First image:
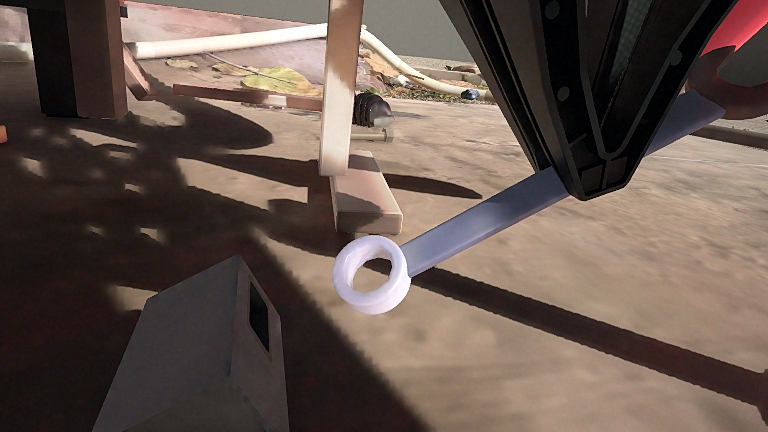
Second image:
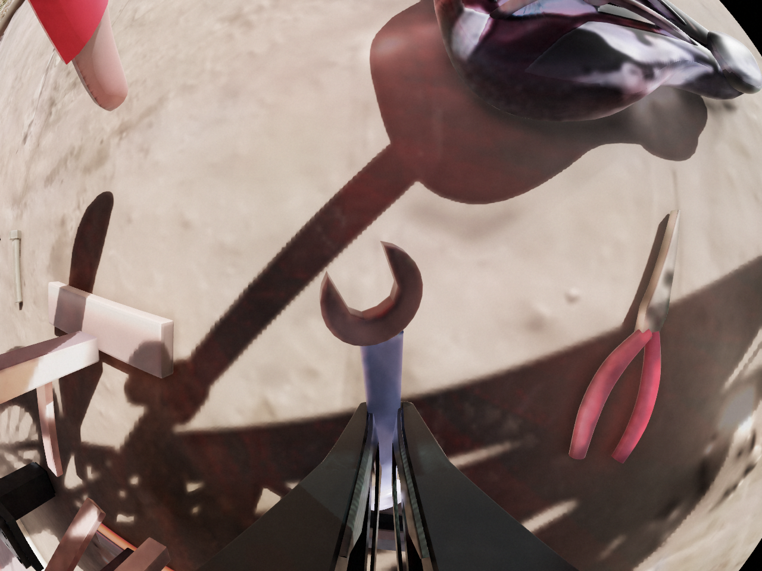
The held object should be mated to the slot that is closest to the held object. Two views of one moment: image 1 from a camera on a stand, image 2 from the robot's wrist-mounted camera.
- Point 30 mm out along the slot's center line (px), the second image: [386, 501]
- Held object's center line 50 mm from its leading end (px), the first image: [523, 194]
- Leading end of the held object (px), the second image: [386, 502]
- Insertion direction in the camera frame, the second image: [0.02, 0.84, 0.54]

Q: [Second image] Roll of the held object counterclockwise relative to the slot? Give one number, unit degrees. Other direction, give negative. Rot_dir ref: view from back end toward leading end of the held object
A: 29
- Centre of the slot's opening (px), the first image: [259, 314]

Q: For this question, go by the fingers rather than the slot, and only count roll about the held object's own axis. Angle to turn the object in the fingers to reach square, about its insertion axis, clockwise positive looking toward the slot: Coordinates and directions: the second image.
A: +21°

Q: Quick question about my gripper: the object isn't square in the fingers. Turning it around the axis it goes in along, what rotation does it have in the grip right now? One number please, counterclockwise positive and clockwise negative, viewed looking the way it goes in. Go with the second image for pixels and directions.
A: 21°
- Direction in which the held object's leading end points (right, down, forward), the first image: [-0.88, 0.46, -0.07]

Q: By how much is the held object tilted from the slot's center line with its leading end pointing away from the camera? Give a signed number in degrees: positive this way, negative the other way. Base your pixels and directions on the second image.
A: 1

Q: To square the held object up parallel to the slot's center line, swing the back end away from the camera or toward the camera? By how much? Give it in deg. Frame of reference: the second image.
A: Away, 1 degree
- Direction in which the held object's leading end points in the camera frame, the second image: [0.03, 0.83, 0.55]

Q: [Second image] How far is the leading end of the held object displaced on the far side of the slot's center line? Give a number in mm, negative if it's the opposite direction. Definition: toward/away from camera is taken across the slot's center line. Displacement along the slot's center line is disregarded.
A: 4.5

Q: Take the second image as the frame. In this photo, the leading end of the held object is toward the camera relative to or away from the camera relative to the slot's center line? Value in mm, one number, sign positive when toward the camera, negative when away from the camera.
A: -4.5
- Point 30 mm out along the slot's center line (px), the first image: [378, 254]
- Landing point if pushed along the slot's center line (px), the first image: [268, 327]
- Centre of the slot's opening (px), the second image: [386, 521]
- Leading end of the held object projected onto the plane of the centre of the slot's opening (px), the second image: [386, 513]
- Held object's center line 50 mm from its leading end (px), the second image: [384, 452]
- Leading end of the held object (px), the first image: [337, 292]

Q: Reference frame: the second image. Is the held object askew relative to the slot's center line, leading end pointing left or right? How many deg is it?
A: Right, 1 degree

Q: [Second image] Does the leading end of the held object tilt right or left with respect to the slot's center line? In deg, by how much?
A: Right, 1 degree
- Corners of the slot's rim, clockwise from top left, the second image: [368, 511], [407, 516], [405, 531], [365, 527]
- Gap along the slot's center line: 17.6 mm

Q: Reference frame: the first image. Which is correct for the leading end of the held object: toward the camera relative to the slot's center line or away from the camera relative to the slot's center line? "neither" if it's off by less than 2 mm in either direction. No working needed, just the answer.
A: Away

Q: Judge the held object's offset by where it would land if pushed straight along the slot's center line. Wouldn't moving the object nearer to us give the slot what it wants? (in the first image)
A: Yes
